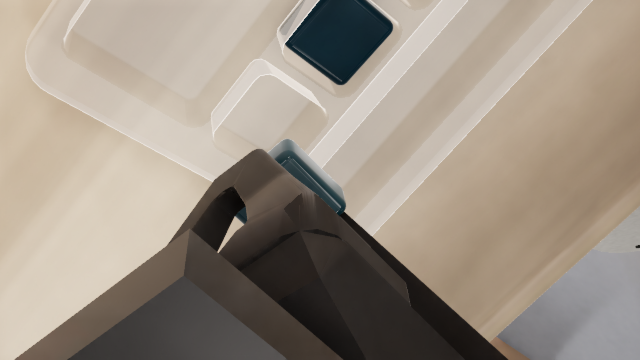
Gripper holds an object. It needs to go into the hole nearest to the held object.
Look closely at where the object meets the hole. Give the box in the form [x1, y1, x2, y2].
[100, 0, 400, 300]
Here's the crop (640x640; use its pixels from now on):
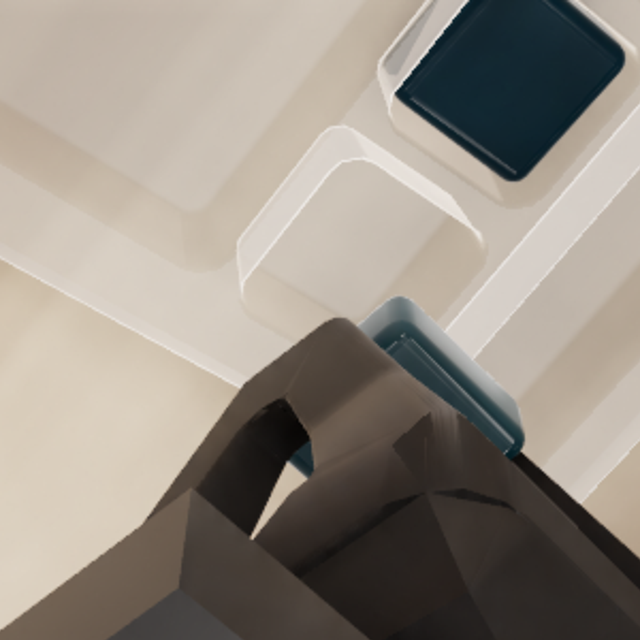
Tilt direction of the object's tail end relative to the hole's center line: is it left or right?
left
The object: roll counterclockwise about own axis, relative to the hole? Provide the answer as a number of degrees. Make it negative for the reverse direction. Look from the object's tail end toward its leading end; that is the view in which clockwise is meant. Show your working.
Across its leading end, its midline runs from [329, 458] to [463, 345]
Matched to the hole, that would run from [339, 465] to [453, 336]
So it's rolled about 9° clockwise
Final answer: -9
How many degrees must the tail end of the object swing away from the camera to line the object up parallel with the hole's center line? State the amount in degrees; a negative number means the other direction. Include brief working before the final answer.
If it were straight, the object would be seen about 36° from end-on
It's seen about 28° from end-on
Its tail end leans 36 - 28 = 8° towards the camera, so its leading end points away from the camera
Final answer: +8
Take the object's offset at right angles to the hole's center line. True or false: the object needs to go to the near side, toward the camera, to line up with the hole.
True
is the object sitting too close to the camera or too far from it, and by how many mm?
too far from the camera, 7.0 mm
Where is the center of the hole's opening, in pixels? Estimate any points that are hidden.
[364, 274]
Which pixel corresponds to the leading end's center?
[395, 402]
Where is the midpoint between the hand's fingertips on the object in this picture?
[378, 413]
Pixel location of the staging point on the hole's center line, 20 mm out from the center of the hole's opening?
[399, 365]
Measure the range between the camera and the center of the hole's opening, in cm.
18.1 cm
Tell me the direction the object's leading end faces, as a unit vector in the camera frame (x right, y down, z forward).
[-0.07, -0.45, 0.89]
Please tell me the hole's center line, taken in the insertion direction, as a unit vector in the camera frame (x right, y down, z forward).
[-0.24, -0.54, 0.81]
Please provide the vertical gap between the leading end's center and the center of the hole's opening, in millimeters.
16.2 mm
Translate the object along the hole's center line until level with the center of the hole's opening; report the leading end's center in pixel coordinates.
[368, 327]
